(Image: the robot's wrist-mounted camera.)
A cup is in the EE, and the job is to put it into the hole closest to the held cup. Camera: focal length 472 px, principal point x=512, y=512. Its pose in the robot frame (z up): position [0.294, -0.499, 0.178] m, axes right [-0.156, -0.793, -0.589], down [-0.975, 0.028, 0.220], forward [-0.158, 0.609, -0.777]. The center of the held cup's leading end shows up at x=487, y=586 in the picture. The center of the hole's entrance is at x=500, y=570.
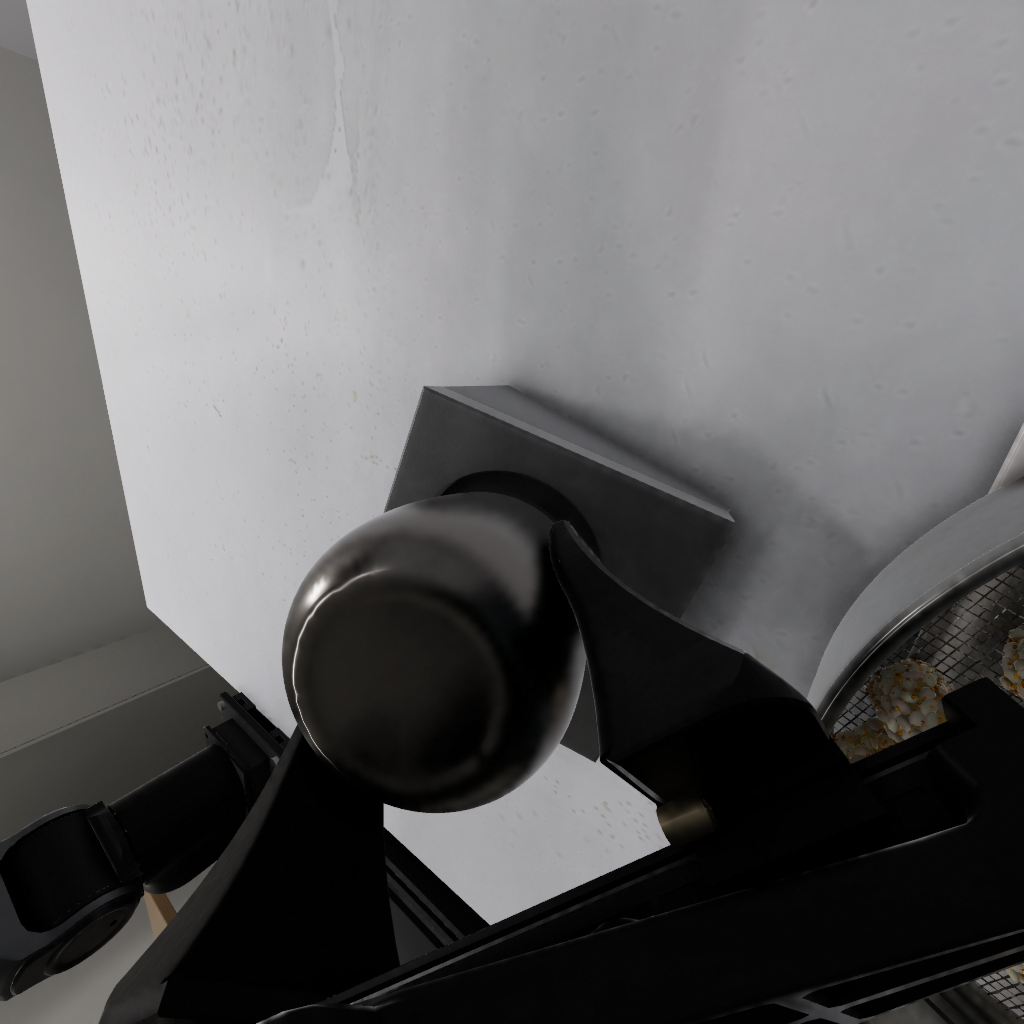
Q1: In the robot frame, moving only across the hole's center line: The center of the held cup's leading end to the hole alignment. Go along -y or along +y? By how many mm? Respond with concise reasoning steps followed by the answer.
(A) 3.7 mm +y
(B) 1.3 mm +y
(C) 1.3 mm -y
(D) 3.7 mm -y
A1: Move right ≈ 3.3 mm, along [-0.17, -0.92, -0.36]
Move toward the bottom of the picture ≈ -4.1 mm, along [-0.98, 0.17, 0.03]
y: 3.3 × -0.92 + -4.1 × 0.17 = -3.7 mm
Answer: D

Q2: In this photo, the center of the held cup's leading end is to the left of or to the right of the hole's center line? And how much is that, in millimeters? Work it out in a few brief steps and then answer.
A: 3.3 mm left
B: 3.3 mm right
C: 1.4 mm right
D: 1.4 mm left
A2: Leading end at x=487, y=586, hole at x=500, y=570
Gap along the axis ≈ 6.1 mm
Pushed straight in, it lands at x=492, y=580
Its miss has a component of 8.6 px left
Scale that way ≈ 2.62 px/mm
Offset = 8.6 / 2.62 = 3.3 mm
Answer: A

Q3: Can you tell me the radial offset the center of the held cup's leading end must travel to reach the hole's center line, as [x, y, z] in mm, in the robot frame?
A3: [3.5, -3.7, -1.3]

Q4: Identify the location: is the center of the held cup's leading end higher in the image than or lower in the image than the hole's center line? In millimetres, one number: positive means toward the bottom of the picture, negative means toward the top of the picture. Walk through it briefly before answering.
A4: Leading end at x=487, y=586, hole at x=500, y=570
Gap along the axis ≈ 6.1 mm
Pushed straight in, it lands at x=492, y=580
Its miss has a component of 10.6 px toward the bottom of the picture
Scale that way ≈ 2.55 px/mm
Offset = 10.6 / 2.55 = 4.2 mm
Answer: 4.2

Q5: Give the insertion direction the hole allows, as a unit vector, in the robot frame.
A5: [0.04, 0.36, -0.93]

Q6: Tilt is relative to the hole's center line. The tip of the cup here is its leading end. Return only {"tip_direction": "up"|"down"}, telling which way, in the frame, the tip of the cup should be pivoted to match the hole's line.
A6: {"tip_direction": "up"}
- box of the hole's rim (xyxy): [408, 471, 602, 661]
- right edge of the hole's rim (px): x=603, y=580
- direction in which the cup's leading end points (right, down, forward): [0.19, -0.15, 0.97]
